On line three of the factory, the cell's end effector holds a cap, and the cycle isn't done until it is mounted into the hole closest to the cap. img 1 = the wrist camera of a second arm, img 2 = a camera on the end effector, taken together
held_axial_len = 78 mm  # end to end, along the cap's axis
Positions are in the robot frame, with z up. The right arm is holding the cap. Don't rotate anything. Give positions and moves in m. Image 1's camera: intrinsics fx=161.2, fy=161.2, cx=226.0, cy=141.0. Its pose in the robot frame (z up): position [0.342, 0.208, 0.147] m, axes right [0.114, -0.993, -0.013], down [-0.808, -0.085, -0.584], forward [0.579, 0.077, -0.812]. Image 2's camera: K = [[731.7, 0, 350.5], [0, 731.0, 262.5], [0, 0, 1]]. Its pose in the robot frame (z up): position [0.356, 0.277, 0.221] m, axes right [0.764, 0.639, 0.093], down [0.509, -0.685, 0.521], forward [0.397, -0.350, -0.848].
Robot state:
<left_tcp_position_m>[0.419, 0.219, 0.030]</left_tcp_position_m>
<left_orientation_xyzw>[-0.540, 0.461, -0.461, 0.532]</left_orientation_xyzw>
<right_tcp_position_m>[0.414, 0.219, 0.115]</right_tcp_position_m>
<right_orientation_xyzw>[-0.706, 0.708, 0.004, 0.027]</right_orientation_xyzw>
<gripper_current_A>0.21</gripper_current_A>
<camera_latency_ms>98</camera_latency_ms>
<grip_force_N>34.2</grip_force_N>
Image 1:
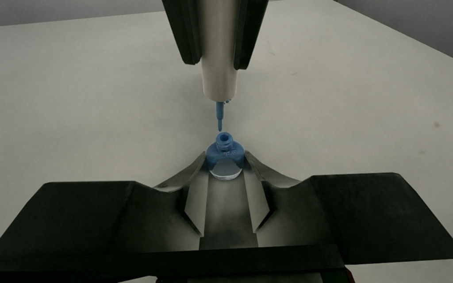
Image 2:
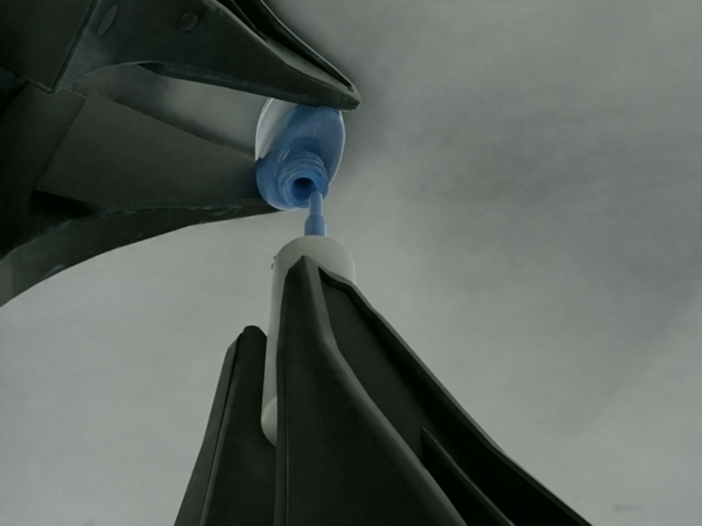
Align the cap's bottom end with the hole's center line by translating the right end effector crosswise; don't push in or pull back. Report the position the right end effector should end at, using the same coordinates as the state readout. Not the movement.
[0.413, 0.216, 0.115]
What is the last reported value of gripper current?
0.21 A
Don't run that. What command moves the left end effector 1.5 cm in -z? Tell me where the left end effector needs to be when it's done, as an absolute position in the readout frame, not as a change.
[0.419, 0.219, 0.015]
